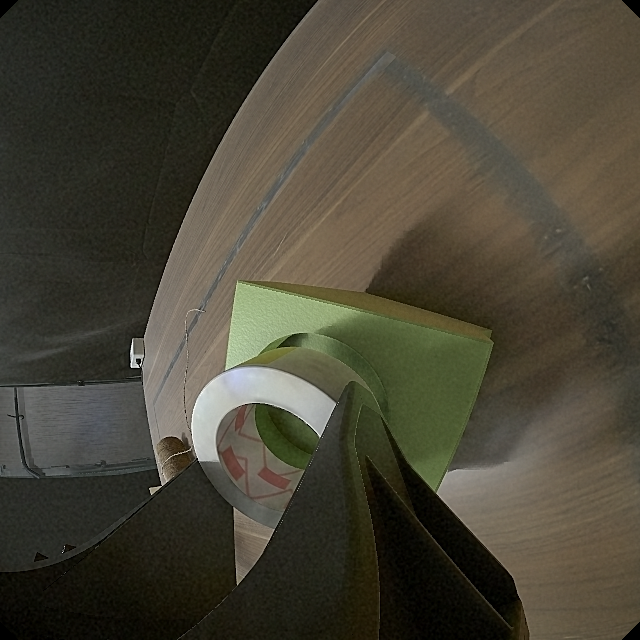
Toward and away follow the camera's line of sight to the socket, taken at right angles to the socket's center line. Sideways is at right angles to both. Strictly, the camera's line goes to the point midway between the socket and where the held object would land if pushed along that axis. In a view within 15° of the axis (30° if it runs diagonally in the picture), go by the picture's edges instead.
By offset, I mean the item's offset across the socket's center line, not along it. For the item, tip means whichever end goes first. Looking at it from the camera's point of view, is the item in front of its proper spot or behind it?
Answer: behind

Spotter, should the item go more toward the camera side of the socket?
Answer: Yes

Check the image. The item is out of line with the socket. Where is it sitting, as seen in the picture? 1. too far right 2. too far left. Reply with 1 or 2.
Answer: 1

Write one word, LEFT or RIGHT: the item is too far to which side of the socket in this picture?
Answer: RIGHT

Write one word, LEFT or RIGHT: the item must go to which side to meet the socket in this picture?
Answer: LEFT

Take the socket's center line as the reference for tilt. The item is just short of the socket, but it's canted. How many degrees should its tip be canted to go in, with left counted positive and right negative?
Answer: -3.1°

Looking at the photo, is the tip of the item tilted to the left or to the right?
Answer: To the left.

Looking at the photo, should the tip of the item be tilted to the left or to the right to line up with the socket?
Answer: To the right.
